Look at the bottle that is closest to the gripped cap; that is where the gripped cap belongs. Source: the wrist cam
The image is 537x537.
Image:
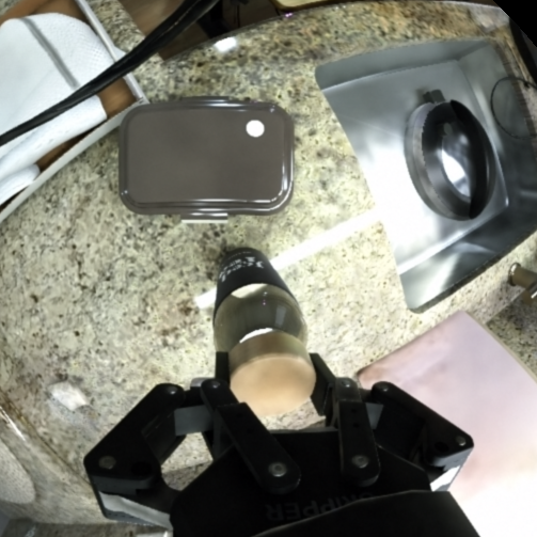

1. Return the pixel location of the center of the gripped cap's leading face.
(267, 364)
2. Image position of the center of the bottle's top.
(266, 359)
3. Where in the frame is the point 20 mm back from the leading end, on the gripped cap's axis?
(271, 388)
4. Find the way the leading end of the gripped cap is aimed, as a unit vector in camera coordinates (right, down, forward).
[0.03, -0.49, 0.87]
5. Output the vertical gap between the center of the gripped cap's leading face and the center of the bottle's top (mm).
5 mm
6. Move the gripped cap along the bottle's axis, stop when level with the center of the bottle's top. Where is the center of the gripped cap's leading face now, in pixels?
(266, 360)
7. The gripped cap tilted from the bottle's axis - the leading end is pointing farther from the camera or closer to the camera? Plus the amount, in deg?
closer, 9°
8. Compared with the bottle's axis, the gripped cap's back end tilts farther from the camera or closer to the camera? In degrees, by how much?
farther, 9°
